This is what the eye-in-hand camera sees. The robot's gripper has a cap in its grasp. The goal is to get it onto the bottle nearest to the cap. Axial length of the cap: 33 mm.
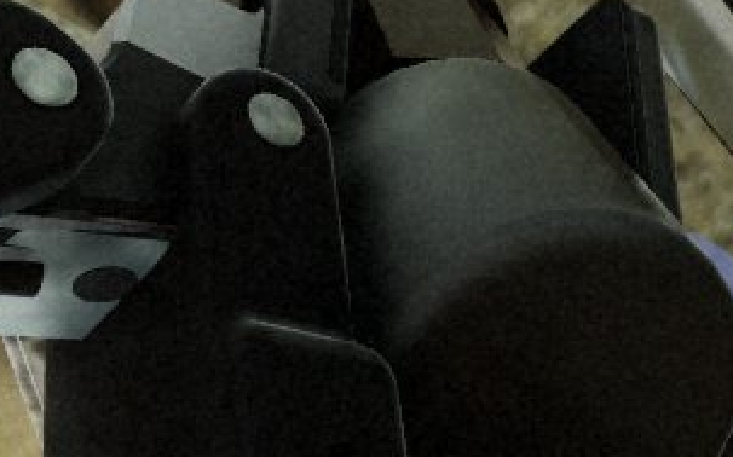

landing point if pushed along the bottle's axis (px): [437, 201]
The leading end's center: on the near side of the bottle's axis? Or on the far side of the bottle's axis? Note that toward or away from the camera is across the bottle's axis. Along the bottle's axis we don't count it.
far side
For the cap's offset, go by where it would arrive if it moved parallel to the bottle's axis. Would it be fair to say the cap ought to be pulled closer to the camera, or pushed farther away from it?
pulled
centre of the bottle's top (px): [432, 178]
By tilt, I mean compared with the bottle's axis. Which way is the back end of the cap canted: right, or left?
It's canted right.
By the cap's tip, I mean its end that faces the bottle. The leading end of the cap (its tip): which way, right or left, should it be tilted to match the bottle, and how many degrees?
Right, 4°
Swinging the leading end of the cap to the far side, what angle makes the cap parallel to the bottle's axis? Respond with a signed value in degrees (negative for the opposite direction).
0
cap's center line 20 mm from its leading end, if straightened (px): [491, 330]
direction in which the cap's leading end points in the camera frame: [-0.32, -0.31, 0.89]
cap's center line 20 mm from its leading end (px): [507, 322]
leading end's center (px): [441, 211]
